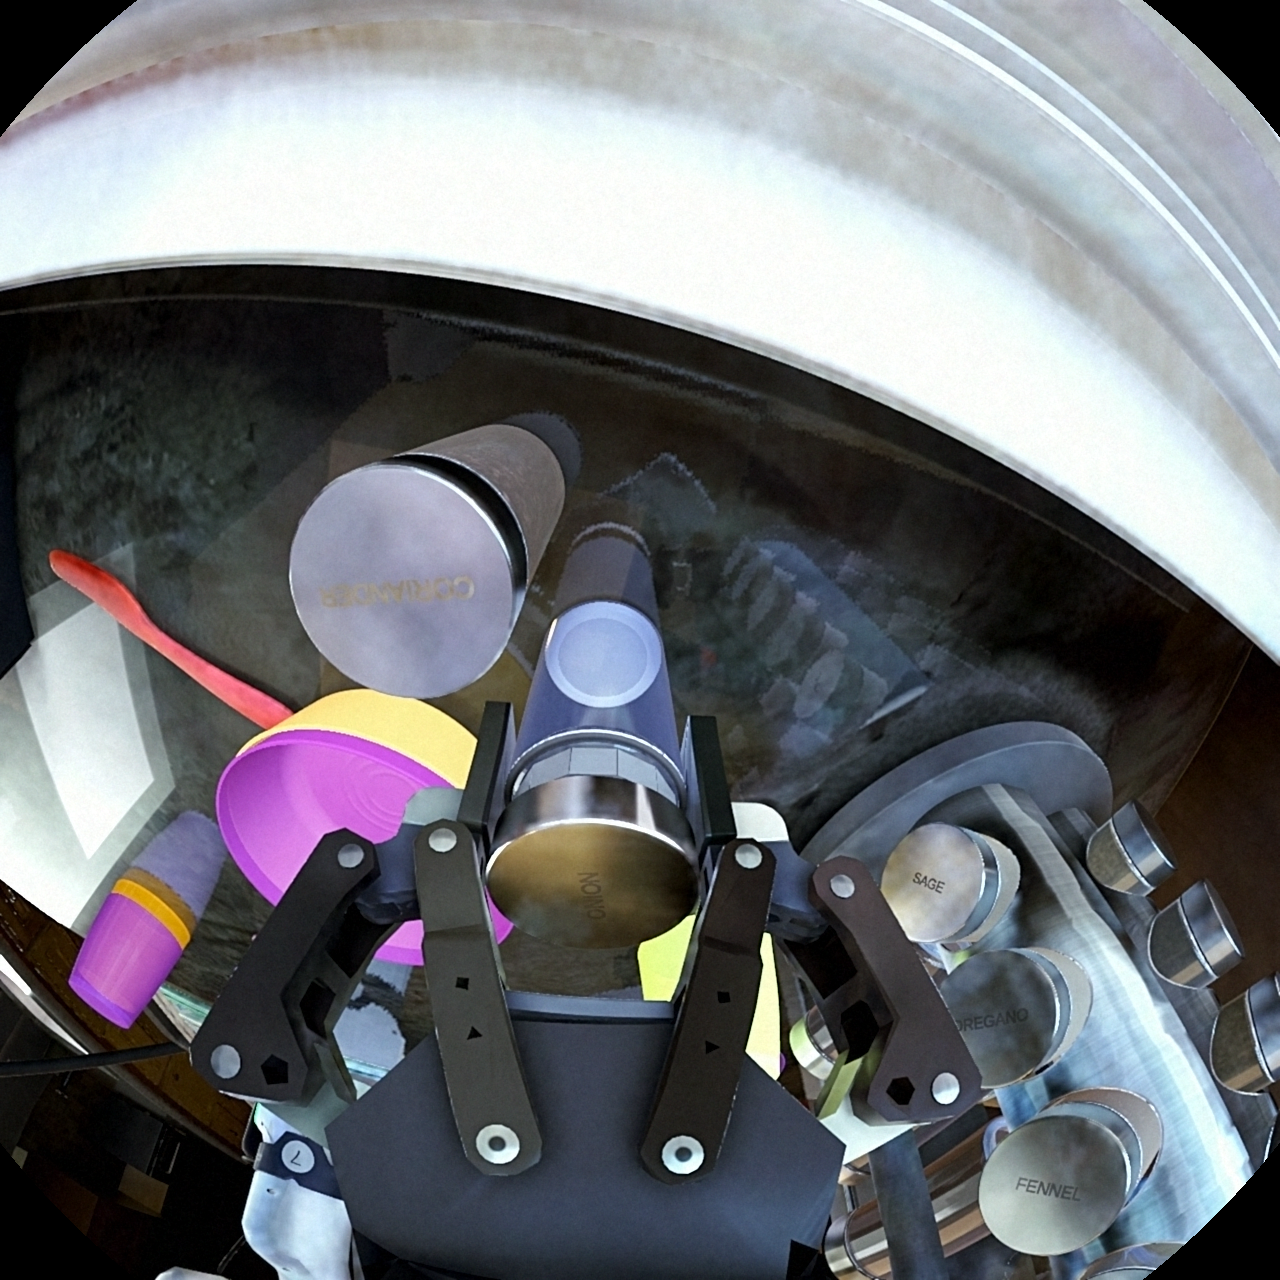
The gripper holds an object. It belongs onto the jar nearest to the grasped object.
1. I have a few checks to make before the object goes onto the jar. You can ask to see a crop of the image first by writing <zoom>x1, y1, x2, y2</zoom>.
<zoom>410, 660, 770, 1020</zoom>
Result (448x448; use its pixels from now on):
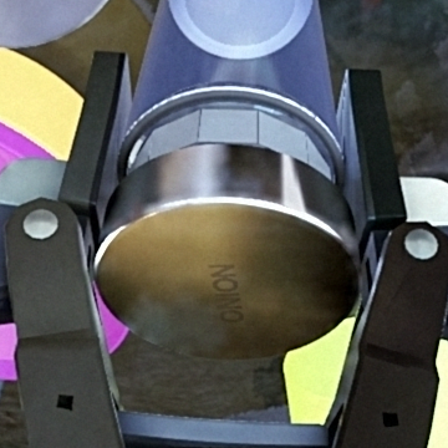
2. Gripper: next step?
It's lined up and straight, so guide it straight on.
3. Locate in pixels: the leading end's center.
(229, 236)
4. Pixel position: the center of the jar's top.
(229, 220)
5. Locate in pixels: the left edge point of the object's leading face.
(104, 228)
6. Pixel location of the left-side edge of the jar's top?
(123, 213)
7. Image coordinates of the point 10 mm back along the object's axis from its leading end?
(227, 281)
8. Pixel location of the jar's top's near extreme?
(232, 139)
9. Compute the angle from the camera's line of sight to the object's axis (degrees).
48
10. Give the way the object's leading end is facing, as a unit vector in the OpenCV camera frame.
[-0.03, -0.45, 0.89]
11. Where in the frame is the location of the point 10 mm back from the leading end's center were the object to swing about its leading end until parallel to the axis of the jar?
(227, 280)
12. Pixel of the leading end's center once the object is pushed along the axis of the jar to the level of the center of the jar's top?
(229, 220)
